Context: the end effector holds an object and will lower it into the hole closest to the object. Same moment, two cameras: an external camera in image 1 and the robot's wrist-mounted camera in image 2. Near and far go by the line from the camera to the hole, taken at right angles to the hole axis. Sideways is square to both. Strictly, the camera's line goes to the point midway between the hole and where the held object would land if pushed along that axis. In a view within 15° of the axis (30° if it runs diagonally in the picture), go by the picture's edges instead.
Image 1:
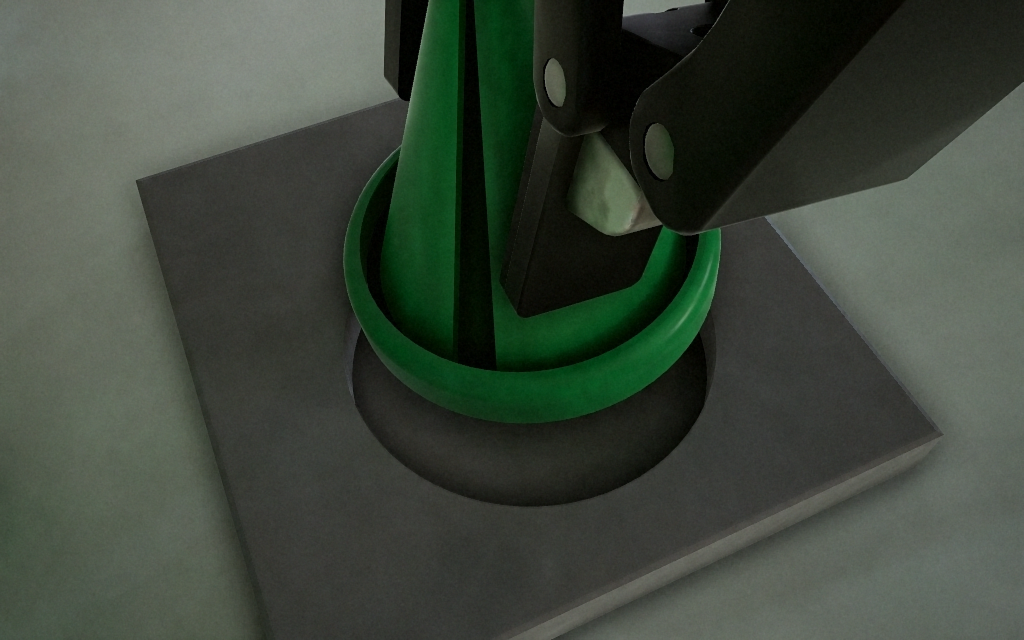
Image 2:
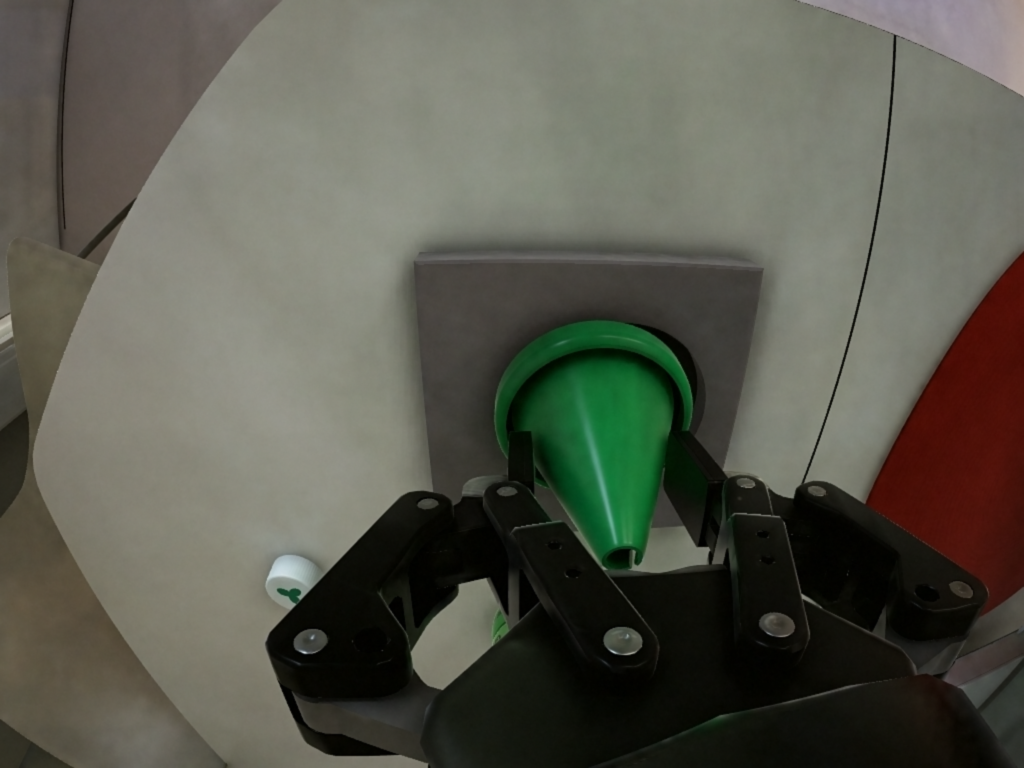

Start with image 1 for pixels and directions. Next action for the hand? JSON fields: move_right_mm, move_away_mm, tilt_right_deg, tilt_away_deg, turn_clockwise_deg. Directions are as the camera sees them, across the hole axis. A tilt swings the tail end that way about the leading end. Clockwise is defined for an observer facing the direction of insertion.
{"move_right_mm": -0.5, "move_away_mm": -12.1, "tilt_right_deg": 6, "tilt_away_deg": 2, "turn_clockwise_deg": 0}
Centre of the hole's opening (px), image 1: (529, 330)
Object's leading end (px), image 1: (532, 259)
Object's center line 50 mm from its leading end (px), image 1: (500, 58)
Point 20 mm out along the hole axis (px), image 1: (529, 267)
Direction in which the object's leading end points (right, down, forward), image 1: [0.11, 0.53, 0.84]
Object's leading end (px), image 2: (592, 407)
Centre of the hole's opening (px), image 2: (616, 411)
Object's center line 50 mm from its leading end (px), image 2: (613, 509)
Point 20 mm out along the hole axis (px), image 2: (627, 440)
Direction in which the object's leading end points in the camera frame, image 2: [0.00, -0.55, 0.84]
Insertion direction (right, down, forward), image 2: [-0.01, -0.46, 0.89]
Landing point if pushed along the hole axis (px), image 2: (590, 398)
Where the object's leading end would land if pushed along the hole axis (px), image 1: (532, 279)
